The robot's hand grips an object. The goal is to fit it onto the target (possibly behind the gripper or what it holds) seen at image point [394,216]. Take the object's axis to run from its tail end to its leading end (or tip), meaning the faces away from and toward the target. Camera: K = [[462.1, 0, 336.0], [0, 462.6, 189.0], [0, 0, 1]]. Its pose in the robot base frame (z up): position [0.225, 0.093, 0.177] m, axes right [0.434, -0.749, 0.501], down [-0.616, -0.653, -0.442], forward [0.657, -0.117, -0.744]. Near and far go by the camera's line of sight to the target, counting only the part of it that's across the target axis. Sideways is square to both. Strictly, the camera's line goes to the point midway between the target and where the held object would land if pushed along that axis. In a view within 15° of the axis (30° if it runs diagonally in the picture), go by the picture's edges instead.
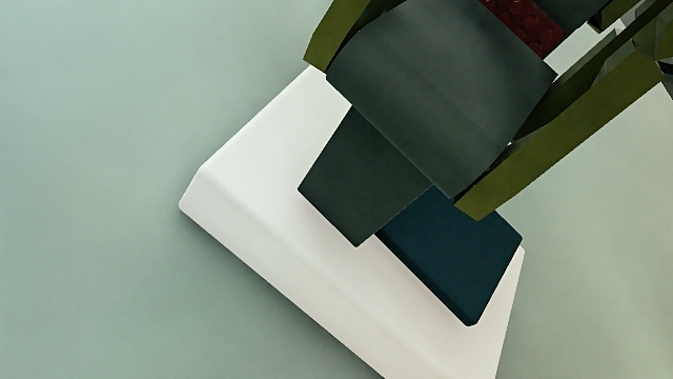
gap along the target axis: 6.6 mm

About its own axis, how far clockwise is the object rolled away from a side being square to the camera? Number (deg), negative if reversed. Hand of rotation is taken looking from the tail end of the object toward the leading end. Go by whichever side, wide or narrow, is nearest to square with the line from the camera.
-10

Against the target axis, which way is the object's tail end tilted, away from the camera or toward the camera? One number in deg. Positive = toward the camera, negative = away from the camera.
4

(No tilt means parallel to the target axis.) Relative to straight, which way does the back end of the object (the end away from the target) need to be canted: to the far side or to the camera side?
Far side
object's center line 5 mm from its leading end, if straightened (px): (430, 204)

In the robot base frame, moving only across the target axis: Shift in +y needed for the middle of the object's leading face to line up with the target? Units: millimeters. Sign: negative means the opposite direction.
4.2

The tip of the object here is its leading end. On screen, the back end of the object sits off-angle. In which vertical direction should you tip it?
Down

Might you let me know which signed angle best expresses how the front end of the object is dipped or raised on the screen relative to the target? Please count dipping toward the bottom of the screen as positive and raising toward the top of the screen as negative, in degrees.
+3°

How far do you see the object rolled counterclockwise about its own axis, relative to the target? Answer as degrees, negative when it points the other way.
-9

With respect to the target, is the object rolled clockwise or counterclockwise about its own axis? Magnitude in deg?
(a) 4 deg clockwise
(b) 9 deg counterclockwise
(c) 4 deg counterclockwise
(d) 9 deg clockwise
d

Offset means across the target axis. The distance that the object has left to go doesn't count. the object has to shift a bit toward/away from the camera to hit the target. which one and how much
toward, 4.2 mm

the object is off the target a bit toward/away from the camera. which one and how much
away, 4.2 mm

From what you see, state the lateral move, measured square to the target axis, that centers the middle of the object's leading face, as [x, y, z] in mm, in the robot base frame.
[-2.9, 4.2, 0.0]
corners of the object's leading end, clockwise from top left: (310, 173), (382, 112), (514, 243), (466, 330)
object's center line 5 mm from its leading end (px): (429, 204)
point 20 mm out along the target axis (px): (436, 188)

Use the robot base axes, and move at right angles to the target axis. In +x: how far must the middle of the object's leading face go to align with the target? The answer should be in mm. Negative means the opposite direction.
-2.9

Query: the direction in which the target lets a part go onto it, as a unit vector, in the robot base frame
[0.00, 0.00, -1.00]
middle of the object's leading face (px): (420, 211)
